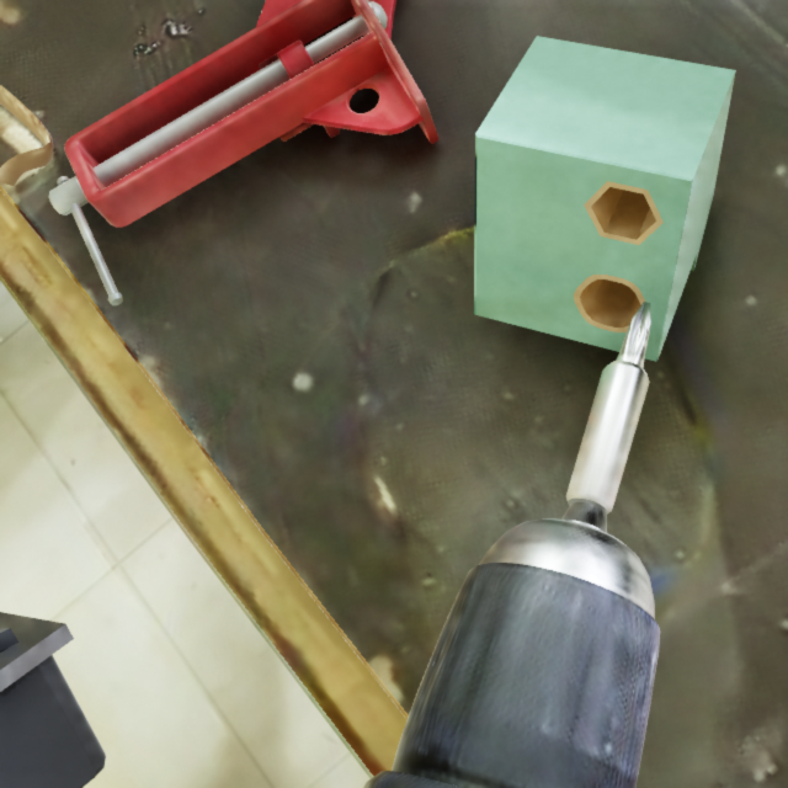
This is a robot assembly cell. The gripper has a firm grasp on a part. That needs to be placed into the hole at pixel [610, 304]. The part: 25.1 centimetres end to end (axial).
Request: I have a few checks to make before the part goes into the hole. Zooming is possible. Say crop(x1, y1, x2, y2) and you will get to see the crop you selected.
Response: crop(538, 180, 788, 430)
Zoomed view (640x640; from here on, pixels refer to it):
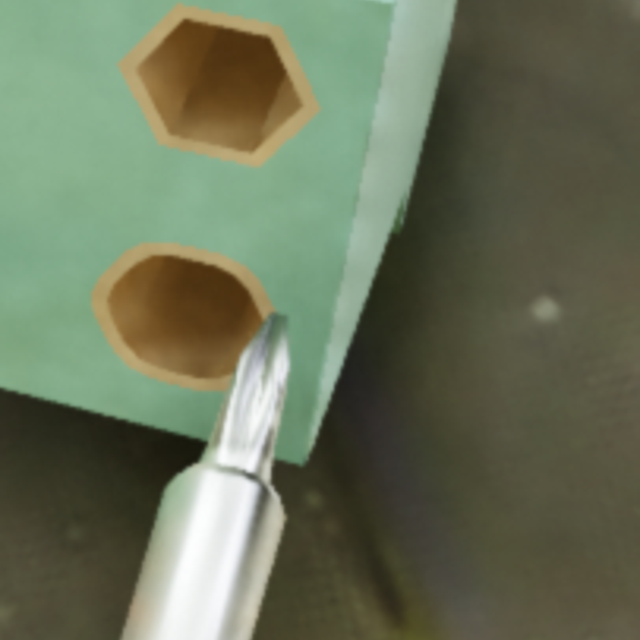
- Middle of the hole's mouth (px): (186, 318)
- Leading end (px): (280, 313)
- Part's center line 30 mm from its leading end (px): (193, 619)
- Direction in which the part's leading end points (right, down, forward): [0.33, -0.85, 0.42]
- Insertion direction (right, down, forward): [0.39, -0.70, 0.59]
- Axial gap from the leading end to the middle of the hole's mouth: 3 mm
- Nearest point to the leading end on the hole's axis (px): (178, 337)
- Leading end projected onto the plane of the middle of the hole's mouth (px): (287, 294)
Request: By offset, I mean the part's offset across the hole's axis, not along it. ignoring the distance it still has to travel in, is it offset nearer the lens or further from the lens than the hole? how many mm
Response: nearer the lens, 7 mm
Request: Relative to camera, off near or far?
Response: Near
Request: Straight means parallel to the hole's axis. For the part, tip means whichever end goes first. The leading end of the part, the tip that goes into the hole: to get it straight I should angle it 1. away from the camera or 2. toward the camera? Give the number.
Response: 1
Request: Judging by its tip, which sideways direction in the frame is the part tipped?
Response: Left
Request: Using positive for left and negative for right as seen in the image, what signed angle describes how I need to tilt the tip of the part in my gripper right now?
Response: -5°
